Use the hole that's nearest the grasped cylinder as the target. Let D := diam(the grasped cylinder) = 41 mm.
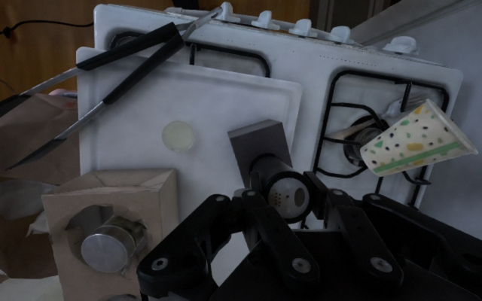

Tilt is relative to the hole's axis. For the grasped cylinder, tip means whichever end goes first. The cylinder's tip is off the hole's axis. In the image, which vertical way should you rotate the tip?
Up

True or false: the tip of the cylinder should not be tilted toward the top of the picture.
False

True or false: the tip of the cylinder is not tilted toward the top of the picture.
True

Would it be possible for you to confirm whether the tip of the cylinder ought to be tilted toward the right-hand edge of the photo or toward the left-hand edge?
It ought to be tilted toward the left-hand edge.

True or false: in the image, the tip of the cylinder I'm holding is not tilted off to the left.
True

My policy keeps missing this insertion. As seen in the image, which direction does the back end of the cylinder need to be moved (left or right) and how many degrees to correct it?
Right, 7 degrees
